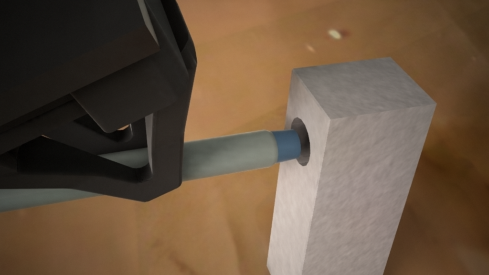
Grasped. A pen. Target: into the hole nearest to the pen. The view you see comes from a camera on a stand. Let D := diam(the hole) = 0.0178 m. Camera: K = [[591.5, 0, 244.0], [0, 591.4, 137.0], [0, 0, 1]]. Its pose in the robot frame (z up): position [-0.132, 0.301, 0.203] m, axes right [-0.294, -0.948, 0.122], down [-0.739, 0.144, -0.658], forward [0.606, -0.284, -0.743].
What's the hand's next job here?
It's lined up and straight, so slide it straight in.
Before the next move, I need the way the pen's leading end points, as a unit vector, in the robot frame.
[0.02, -1.00, -0.03]
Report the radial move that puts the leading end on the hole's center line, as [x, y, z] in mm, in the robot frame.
[0.6, 0.0, 0.0]
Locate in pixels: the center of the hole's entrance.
[300, 141]
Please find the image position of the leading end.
[294, 143]
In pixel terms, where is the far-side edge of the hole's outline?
[291, 143]
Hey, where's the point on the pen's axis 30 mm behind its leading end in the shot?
[215, 156]
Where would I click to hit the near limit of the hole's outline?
[309, 140]
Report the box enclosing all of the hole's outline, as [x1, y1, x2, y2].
[290, 117, 310, 166]
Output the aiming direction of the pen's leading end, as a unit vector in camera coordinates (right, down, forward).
[0.94, -0.14, 0.32]
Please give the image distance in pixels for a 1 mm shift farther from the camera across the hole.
1.0
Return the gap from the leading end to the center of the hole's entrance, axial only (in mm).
2.4 mm
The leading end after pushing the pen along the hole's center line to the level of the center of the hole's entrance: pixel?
[300, 142]
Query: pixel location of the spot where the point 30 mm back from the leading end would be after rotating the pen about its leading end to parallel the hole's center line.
[214, 156]
